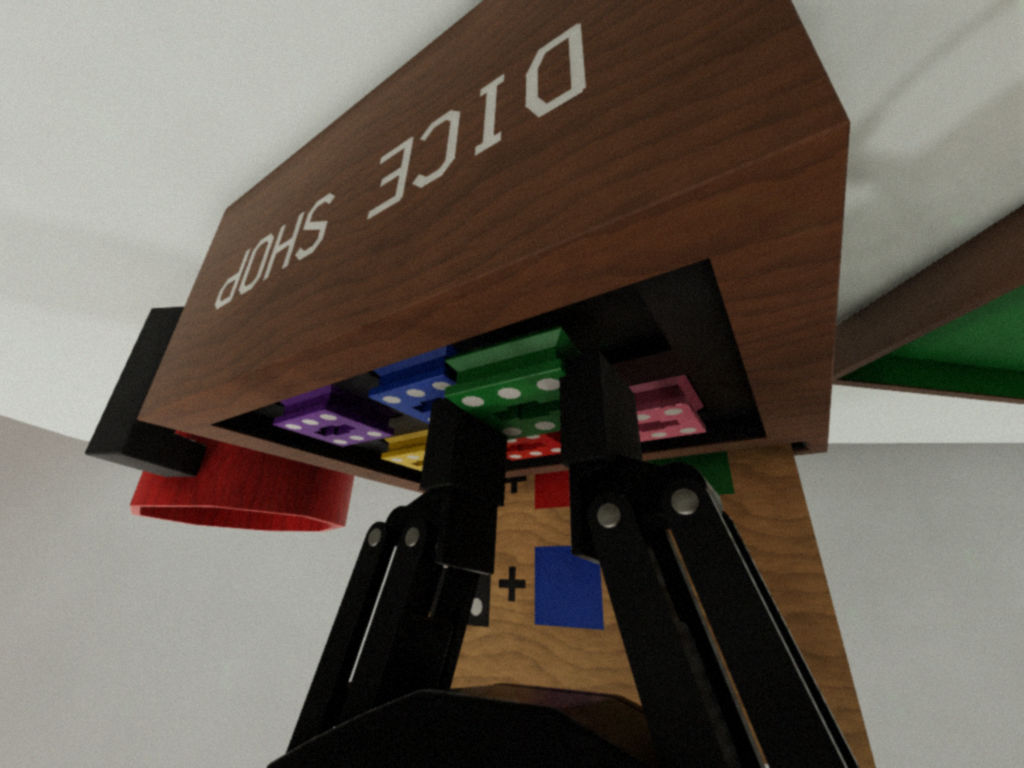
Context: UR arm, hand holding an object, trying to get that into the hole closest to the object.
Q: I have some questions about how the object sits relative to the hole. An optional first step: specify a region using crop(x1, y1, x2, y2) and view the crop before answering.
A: crop(280, 140, 750, 610)
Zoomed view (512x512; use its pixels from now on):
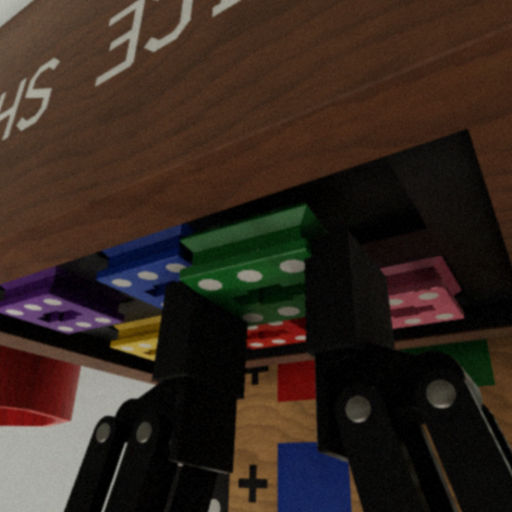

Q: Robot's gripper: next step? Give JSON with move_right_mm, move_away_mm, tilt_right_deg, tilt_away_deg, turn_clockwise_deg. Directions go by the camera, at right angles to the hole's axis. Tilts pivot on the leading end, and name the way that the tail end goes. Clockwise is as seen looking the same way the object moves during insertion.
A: {"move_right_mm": 13.2, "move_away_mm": -2.8, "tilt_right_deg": 0, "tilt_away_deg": 4, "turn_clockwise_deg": -4}

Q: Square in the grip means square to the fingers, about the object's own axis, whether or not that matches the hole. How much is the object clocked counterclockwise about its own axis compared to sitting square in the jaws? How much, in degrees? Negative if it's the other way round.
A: -5.3

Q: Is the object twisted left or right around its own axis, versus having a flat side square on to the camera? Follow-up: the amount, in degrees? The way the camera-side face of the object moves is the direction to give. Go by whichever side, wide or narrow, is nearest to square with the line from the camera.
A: Left, 26.7°

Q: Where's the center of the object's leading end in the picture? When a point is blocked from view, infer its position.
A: (271, 245)

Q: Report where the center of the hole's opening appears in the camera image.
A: (337, 215)

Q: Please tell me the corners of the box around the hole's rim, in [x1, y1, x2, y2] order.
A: [237, 152, 428, 258]

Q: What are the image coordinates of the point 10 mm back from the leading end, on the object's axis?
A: (270, 290)

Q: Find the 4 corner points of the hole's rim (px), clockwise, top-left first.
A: (237, 201), (383, 152), (428, 228), (305, 258)

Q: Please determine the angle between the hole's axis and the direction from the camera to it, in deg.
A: 58.8°

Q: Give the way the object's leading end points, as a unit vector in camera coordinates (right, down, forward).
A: [0.04, -0.87, 0.49]

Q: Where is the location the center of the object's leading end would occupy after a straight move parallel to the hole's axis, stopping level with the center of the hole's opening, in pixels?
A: (271, 225)

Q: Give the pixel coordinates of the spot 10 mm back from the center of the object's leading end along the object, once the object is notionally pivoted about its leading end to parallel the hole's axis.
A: (271, 291)
